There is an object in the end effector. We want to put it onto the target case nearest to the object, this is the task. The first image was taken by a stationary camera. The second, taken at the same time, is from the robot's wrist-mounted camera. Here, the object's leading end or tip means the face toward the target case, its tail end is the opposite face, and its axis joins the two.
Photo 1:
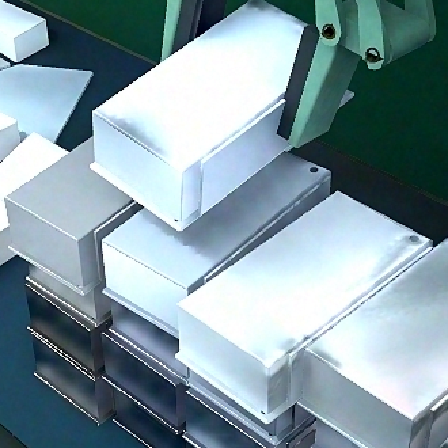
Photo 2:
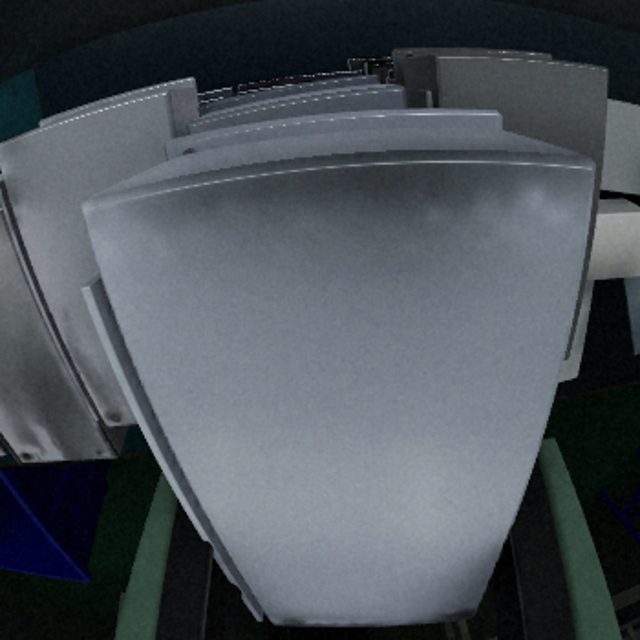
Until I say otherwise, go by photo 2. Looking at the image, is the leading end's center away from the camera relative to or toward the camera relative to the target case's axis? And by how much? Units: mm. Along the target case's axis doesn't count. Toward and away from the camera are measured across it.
away, 6.5 mm
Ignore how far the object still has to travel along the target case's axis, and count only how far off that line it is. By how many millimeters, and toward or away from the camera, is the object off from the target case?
6.5 mm away from the camera.
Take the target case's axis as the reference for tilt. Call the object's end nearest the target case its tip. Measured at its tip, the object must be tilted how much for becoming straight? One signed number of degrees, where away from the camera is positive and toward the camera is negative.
-4°
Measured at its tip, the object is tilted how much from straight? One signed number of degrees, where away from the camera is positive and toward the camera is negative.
+4°
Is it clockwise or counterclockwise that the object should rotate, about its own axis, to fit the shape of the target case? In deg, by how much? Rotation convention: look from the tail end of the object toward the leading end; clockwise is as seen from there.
counterclockwise, 3°
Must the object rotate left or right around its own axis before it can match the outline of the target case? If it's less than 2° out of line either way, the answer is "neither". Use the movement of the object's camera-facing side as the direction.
left
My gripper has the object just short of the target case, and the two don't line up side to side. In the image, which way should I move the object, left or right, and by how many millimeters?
Left, 3.2 mm
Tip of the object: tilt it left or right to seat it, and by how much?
Left by 8°
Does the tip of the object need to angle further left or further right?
Further left
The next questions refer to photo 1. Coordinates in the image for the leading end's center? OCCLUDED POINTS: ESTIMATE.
(223, 130)
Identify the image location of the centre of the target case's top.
(220, 205)
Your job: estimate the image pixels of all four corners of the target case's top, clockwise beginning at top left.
(100, 238), (243, 130), (337, 172), (193, 291)
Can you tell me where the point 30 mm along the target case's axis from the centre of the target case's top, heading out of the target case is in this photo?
(219, 152)
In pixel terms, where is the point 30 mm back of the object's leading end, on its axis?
(227, 78)
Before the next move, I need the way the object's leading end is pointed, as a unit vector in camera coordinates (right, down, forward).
[0.12, 0.61, 0.78]
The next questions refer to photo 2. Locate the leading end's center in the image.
(354, 399)
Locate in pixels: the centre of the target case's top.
(321, 290)
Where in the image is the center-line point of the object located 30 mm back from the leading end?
(353, 520)
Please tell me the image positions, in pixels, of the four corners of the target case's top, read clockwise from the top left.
(170, 127), (406, 85), (422, 405), (267, 433)
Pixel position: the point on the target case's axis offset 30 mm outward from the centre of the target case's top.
(331, 358)
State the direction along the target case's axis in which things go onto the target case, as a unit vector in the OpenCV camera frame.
[-0.12, -0.62, 0.78]
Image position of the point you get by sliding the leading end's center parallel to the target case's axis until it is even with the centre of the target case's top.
(336, 309)
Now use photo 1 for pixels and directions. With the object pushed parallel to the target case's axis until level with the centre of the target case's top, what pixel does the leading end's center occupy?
(223, 195)
